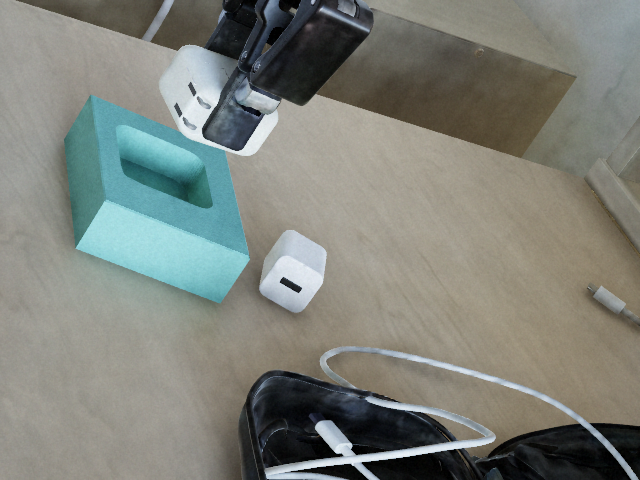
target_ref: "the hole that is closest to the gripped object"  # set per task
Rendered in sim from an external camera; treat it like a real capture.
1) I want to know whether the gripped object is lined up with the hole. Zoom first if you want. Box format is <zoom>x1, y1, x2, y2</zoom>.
<zoom>70, 30, 290, 250</zoom>
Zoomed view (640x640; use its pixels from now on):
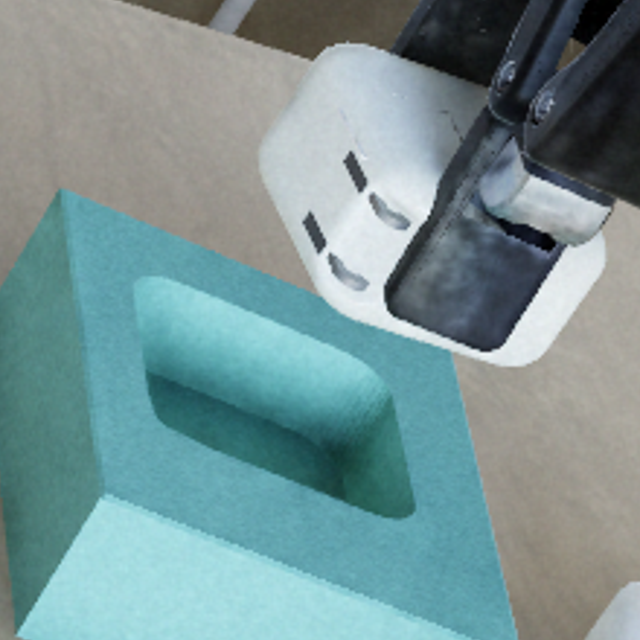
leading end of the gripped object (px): (384, 272)
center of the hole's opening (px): (273, 395)
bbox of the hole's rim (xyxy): [128, 261, 421, 533]
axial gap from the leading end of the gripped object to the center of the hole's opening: 26.7 mm
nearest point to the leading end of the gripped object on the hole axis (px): (352, 269)
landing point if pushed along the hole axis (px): (305, 398)
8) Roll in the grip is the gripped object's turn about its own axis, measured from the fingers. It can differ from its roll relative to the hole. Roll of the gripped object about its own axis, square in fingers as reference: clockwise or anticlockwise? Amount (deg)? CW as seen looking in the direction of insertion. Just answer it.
anticlockwise, 14 deg
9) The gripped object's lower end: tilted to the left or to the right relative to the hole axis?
left
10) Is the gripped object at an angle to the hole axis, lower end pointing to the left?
yes
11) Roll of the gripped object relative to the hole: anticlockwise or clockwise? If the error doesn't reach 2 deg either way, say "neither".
anticlockwise
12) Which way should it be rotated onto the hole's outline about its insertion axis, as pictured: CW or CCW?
CW
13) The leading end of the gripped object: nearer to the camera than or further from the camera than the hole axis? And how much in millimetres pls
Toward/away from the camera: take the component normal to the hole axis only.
further, 5.6 mm
